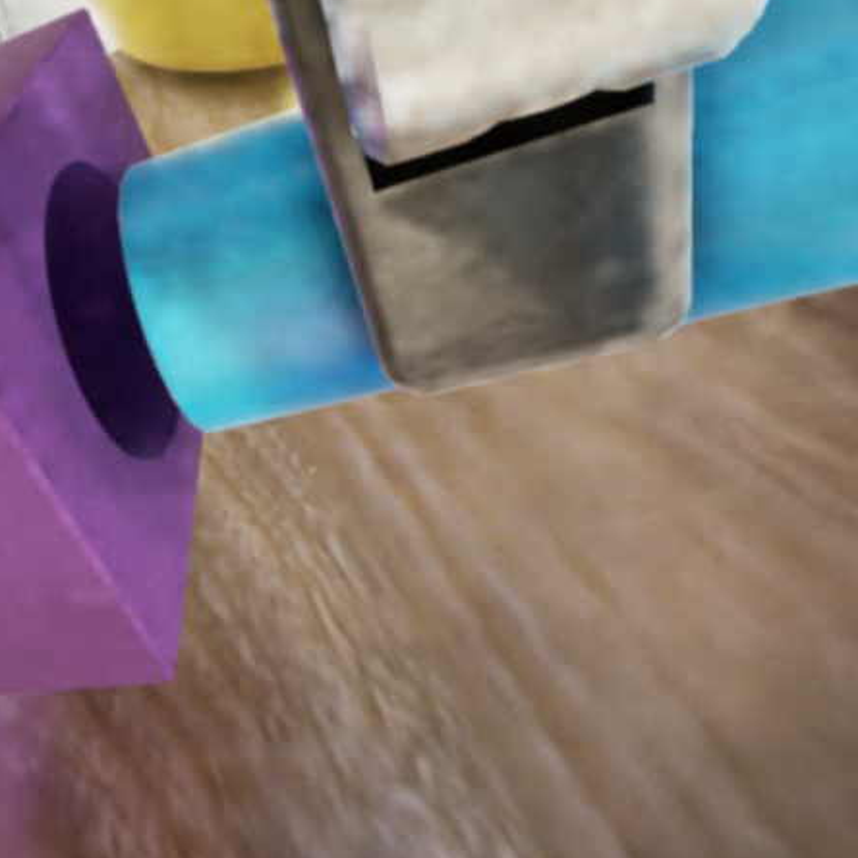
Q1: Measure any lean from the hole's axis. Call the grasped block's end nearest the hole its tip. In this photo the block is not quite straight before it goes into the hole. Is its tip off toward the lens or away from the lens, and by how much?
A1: Toward the lens, 4°
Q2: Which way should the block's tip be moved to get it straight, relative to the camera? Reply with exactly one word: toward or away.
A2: away
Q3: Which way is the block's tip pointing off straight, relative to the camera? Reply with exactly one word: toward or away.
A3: toward
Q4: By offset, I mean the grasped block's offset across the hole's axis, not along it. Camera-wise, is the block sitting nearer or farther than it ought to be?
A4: farther
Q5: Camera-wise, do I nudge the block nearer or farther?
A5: nearer
